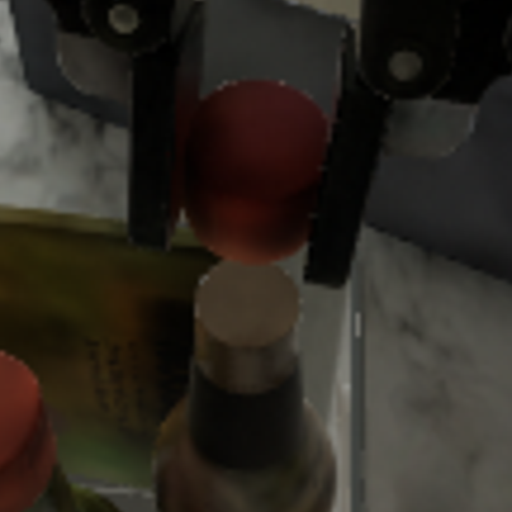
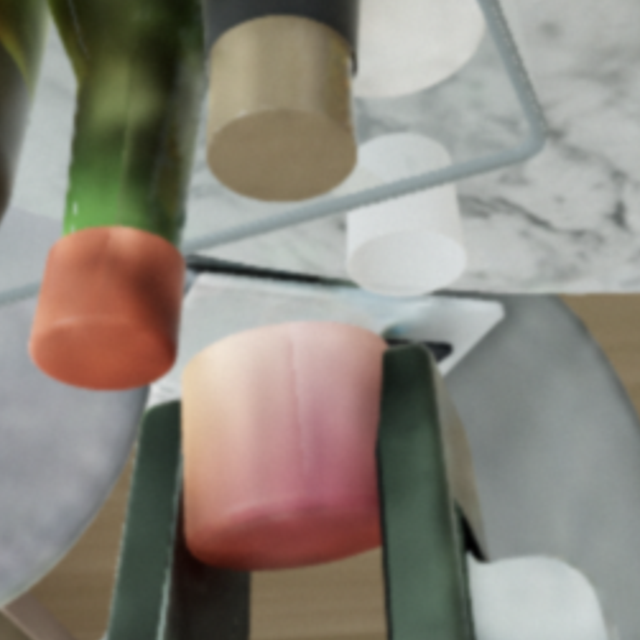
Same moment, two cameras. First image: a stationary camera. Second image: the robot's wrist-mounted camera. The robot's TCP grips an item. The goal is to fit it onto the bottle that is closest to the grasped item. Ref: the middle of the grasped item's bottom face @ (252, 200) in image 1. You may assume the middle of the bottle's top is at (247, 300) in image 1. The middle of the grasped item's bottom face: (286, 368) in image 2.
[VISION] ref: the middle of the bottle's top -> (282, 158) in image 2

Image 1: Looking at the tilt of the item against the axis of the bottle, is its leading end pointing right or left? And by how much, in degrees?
Left, 4°
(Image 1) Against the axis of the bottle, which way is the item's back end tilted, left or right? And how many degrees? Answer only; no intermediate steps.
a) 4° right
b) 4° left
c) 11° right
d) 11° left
a
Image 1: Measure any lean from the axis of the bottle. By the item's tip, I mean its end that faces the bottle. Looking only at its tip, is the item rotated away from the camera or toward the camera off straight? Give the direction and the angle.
Away from the camera, 7°
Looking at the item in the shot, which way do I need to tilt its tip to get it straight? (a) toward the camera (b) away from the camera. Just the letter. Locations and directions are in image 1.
a
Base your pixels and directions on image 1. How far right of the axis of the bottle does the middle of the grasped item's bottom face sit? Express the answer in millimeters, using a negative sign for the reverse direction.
0.7
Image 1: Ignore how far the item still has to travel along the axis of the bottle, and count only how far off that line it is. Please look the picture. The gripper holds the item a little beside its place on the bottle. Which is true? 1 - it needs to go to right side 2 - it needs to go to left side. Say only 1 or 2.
2
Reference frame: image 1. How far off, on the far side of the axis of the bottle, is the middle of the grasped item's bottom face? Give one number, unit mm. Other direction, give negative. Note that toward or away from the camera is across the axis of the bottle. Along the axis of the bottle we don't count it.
-0.1
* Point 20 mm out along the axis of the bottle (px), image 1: (248, 240)
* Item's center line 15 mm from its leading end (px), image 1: (258, 152)
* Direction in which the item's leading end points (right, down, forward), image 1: [-0.03, 0.66, 0.75]
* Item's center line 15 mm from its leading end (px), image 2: (301, 497)
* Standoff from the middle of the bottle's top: 31.8 mm
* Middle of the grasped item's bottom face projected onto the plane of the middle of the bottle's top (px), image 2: (286, 157)
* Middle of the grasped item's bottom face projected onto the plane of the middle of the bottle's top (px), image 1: (251, 300)
